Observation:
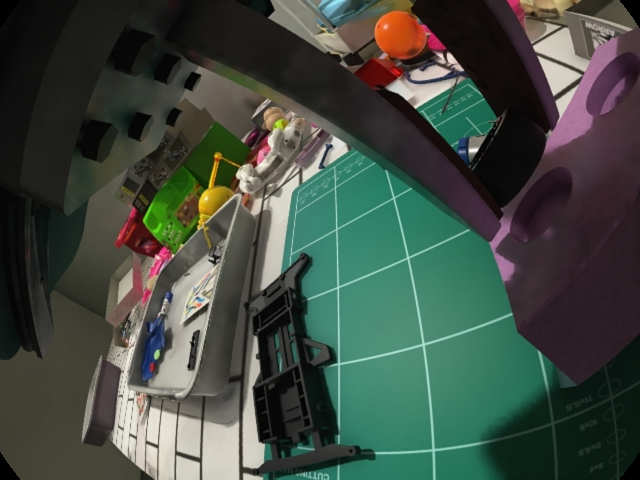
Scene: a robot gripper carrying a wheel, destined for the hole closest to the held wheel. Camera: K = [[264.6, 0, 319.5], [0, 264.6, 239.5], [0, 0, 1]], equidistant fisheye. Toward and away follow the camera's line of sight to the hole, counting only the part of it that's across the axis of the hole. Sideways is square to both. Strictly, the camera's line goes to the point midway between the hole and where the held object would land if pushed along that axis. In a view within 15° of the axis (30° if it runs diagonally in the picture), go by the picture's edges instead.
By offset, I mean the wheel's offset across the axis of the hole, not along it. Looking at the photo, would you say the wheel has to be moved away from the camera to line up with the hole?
Yes

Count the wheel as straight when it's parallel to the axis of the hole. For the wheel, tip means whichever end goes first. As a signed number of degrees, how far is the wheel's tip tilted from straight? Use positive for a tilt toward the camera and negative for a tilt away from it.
+6.4°

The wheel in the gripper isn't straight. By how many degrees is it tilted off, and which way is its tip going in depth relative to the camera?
6.4°, tip toward the camera

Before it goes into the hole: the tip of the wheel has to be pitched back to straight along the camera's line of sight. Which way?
Away from the lens

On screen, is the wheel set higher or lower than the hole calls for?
higher

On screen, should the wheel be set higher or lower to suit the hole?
lower

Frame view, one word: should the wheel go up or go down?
down
